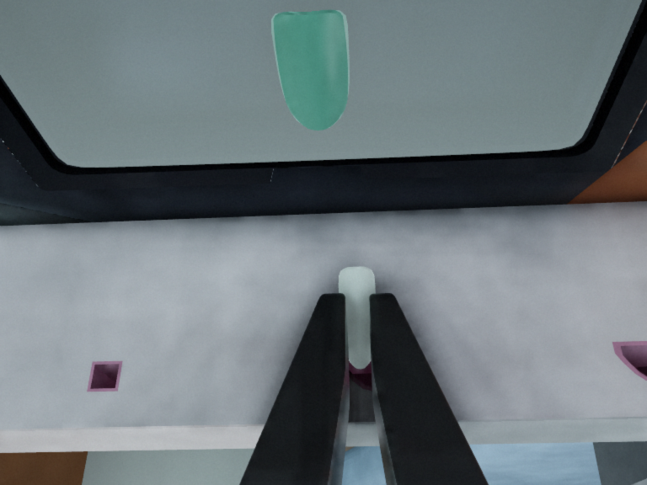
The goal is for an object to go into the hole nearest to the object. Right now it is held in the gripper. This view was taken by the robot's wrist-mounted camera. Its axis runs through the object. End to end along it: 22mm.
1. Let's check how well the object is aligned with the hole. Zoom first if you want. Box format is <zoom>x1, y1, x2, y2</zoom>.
<zoom>280, 230, 450, 400</zoom>
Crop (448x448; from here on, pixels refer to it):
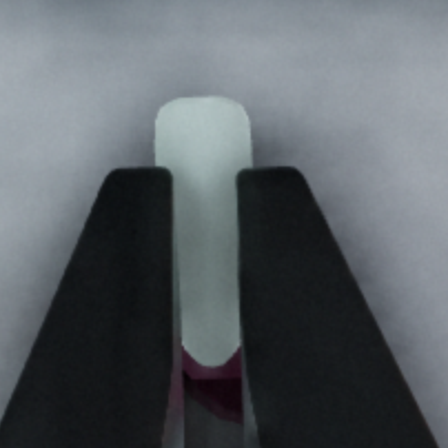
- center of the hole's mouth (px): x=247, y=367
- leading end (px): x=212, y=361
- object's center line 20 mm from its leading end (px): x=201, y=123
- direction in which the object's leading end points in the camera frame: [0.06, 0.82, 0.57]
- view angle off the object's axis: 44 degrees
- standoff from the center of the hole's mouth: 1 mm
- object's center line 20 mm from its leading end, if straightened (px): x=206, y=240
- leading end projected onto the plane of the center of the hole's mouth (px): x=212, y=367
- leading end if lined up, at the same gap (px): x=247, y=362
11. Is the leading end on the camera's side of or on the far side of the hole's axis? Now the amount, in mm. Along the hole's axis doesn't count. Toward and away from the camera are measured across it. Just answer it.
0 mm
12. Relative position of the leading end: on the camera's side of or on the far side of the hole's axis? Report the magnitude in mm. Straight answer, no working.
0 mm
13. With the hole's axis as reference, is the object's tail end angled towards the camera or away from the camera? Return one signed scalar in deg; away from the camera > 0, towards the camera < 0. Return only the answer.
25
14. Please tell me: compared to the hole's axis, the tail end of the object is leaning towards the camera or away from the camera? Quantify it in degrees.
away, 25 degrees
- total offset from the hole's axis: 2 mm
